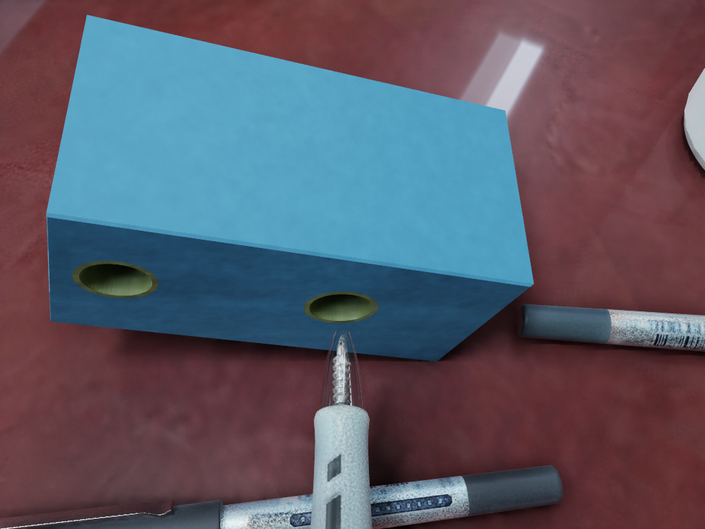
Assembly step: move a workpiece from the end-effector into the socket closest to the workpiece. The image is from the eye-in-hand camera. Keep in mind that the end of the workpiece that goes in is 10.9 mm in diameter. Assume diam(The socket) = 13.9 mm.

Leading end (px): [341, 331]
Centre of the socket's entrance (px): [340, 308]
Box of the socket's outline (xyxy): [309, 294, 372, 320]
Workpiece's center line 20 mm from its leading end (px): [341, 426]
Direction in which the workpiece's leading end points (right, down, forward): [-0.01, -0.88, 0.48]
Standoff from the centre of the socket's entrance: 7.7 mm
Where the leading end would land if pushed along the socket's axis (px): [341, 297]

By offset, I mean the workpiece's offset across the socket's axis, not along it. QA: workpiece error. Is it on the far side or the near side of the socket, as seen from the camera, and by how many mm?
Near side, 5.3 mm

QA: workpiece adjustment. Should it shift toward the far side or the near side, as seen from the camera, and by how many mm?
Far side, 5.3 mm

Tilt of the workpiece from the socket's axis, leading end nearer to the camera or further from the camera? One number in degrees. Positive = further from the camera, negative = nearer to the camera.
1
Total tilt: 1 degree
